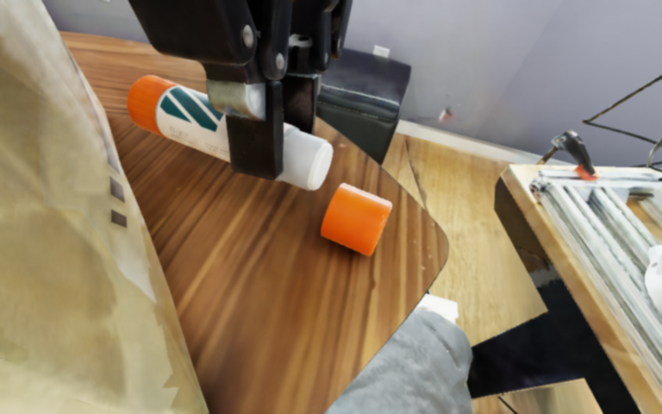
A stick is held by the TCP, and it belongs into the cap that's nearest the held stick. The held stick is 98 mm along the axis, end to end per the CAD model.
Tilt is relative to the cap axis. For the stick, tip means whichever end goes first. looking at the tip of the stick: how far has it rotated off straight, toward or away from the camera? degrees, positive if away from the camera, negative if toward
+1.8°
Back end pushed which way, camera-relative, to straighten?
Away from the camera.
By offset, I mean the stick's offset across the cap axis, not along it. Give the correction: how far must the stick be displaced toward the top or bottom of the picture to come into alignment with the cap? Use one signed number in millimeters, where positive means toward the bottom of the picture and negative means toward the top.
+16 mm
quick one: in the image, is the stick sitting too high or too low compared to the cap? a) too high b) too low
a
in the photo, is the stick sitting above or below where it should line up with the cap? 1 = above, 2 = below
1
